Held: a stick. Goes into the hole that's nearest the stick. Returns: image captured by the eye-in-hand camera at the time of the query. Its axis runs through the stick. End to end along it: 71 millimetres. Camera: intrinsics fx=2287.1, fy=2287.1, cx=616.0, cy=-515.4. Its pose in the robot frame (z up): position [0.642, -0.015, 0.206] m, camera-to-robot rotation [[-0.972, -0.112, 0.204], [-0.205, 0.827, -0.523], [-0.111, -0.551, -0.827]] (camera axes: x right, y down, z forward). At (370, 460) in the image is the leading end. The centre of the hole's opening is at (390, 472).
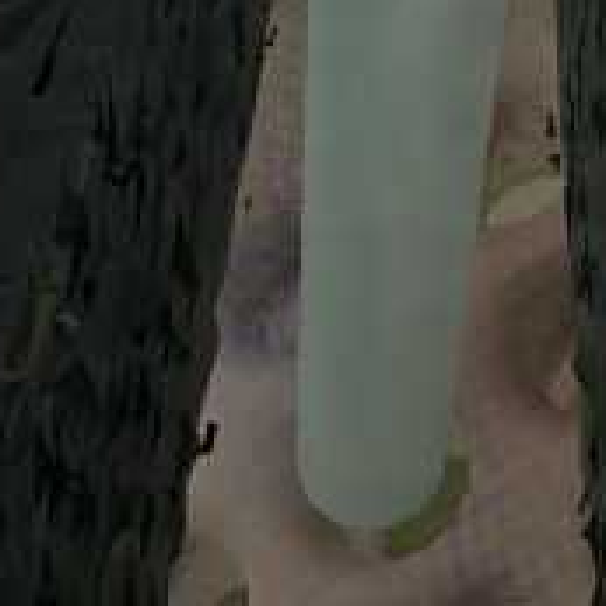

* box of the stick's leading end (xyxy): [296, 390, 444, 533]
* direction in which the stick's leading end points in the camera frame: [-0.11, 0.76, 0.64]
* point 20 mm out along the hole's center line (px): (309, 391)
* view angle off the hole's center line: 15.5°
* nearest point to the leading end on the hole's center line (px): (374, 456)
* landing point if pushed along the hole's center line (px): (387, 476)
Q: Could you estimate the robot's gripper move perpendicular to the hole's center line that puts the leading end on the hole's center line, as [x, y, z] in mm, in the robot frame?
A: [-0.2, -0.2, 0.0]
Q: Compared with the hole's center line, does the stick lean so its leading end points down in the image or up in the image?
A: down
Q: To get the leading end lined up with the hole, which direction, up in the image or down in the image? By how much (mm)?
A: 0.2 mm up
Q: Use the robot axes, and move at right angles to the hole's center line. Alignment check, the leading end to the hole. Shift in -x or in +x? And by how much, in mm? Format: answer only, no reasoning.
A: 0.2 mm -x
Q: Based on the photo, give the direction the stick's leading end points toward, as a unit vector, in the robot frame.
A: [0.15, 0.31, -0.94]
